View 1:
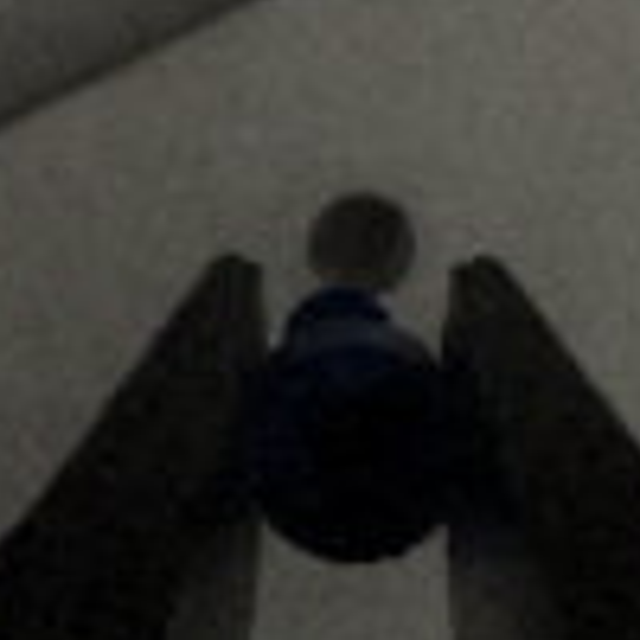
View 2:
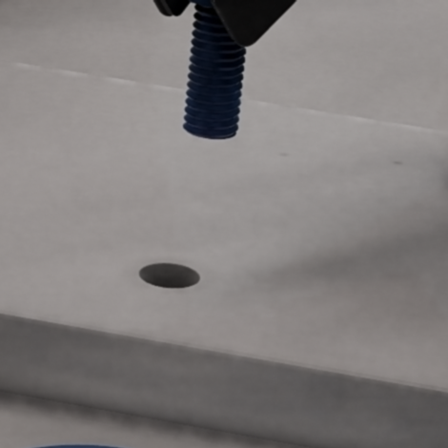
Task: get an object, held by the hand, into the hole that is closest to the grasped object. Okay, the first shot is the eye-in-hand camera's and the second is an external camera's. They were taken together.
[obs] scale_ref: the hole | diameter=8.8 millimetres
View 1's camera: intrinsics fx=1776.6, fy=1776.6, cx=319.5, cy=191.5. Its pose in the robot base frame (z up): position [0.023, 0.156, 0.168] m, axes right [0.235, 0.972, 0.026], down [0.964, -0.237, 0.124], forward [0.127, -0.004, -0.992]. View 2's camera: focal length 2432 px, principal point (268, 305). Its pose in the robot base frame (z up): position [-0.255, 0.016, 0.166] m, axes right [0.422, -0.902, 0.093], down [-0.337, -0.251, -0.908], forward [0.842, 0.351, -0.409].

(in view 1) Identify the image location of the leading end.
(338, 341)
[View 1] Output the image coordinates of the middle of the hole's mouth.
(361, 246)
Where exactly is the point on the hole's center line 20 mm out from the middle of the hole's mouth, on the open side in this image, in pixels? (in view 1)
(374, 289)
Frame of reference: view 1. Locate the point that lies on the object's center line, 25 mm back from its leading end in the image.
(351, 434)
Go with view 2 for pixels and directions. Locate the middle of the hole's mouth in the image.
(169, 274)
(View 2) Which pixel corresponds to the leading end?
(210, 131)
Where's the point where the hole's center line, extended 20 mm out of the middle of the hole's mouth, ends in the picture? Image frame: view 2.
(180, 150)
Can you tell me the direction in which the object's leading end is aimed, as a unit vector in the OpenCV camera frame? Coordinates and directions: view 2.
[-0.10, 0.91, 0.41]
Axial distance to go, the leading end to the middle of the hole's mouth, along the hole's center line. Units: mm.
23.1 mm
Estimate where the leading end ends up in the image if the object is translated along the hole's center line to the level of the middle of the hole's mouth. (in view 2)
(197, 275)
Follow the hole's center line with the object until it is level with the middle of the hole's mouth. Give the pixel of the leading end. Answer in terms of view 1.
(328, 284)
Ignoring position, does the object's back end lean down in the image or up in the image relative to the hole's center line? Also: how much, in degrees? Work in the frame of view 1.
down, 0.5 degrees
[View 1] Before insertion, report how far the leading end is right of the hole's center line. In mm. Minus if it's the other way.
-2.7
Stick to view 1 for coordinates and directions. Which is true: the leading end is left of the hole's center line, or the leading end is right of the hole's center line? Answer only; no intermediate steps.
left
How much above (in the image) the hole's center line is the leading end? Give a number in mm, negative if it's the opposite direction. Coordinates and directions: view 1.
-3.2
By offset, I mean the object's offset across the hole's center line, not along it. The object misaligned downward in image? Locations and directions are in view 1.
Yes
